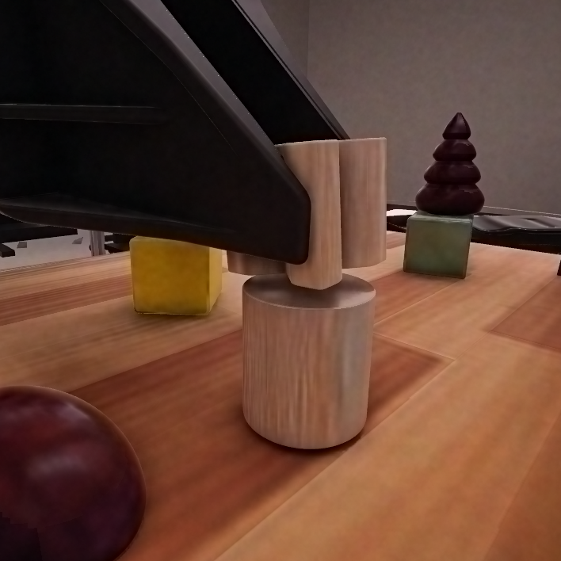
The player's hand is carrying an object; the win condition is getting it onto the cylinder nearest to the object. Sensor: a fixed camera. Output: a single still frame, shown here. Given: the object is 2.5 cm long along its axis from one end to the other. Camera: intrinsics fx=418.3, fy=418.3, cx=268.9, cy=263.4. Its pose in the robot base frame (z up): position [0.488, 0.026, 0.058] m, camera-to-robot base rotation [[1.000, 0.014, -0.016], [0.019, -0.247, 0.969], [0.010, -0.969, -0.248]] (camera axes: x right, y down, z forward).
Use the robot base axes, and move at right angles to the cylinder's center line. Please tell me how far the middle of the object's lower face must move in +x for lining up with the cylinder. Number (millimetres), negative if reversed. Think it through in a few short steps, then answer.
Move right ≈ 0.3 mm, along [1.00, -0.08, 0.00]
Move away from the camera ≈ -0.4 mm, along [0.08, 1.00, 0.00]
x: 0.3 × 1.0 + -0.4 × 0.08 = 0.3 mm
Answer: 0.3
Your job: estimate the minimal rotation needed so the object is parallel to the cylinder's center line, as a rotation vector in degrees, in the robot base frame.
[-1, 4, 0]
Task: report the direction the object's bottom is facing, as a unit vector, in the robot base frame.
[0.08, 0.01, -1.00]
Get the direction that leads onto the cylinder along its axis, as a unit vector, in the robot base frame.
[0.00, 0.00, -1.00]
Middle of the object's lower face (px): (307, 265)
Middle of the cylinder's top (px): (308, 285)
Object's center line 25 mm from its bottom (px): (301, 143)
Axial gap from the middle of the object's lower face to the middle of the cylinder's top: 4.2 mm
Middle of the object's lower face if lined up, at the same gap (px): (308, 266)
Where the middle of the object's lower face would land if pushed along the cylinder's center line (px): (306, 284)
